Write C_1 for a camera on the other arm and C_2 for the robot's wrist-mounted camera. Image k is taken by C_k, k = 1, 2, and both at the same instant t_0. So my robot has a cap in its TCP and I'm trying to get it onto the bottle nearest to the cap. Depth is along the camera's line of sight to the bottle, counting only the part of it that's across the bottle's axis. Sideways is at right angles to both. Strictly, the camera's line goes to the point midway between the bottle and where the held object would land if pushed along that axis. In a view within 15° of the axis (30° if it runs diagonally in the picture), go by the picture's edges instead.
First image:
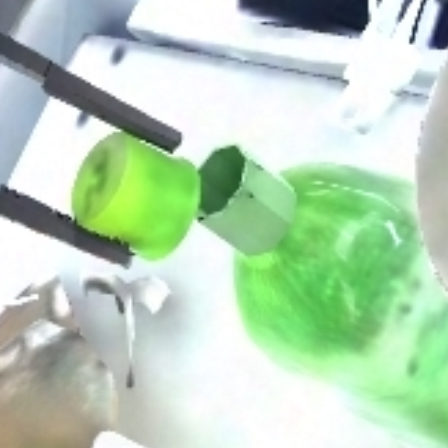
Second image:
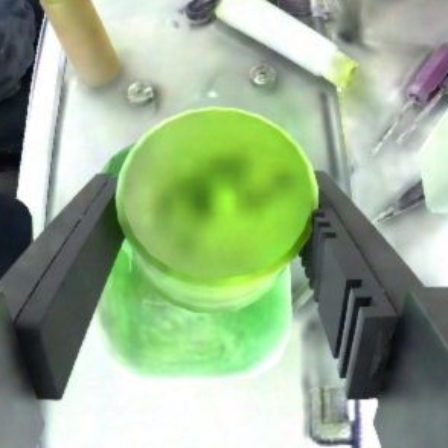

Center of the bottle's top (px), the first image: (217, 180)
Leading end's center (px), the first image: (167, 210)
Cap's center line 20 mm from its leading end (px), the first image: (129, 188)
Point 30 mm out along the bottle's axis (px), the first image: (163, 140)
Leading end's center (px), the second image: (210, 235)
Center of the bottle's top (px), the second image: (148, 187)
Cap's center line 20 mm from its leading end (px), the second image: (208, 205)
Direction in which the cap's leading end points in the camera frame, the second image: [0.02, 0.17, 0.99]
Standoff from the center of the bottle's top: 4 mm
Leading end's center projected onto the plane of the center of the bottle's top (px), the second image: (212, 240)
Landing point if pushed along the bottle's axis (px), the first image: (174, 215)

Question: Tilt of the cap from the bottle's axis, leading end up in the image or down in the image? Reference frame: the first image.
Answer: Up

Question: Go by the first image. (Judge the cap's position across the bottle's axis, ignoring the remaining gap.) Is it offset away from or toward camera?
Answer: Away

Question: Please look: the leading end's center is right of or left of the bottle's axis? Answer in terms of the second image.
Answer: Right

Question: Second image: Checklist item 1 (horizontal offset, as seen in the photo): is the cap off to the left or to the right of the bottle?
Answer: Right

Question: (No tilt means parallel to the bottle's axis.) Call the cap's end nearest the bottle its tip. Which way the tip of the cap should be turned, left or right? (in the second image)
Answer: It should be turned to the right.

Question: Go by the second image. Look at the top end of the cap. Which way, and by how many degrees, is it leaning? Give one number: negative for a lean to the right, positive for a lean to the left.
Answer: -3°
